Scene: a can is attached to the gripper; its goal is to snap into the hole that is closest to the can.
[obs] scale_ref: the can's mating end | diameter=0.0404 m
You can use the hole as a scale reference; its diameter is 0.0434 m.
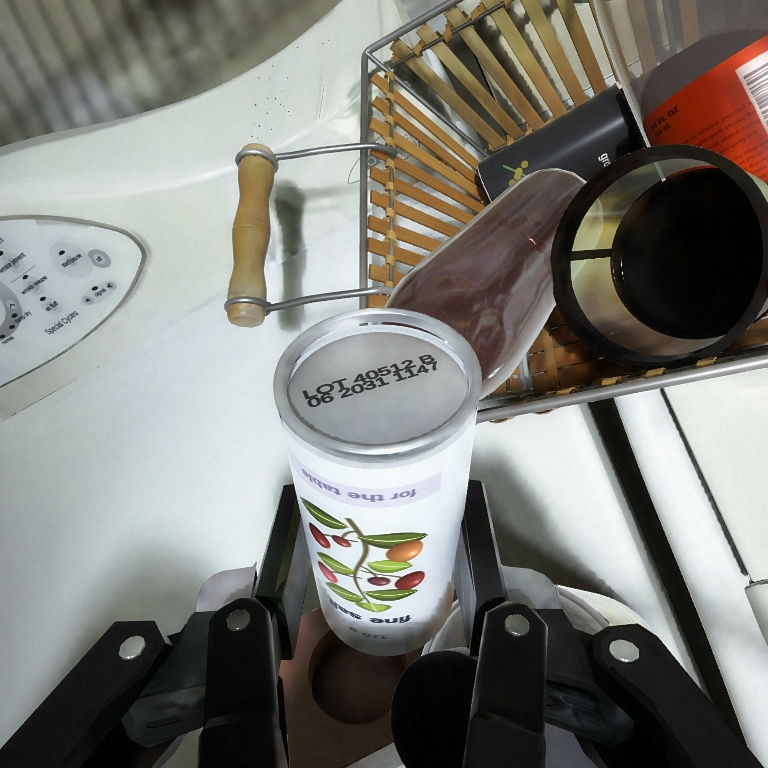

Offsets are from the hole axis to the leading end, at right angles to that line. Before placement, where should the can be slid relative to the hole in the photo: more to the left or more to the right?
It should be slid more to the left.

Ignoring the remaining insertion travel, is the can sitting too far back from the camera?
No.

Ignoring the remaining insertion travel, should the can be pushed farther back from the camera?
Yes.

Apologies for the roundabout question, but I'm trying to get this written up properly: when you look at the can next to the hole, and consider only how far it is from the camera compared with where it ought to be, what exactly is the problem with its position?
It's too close to the camera
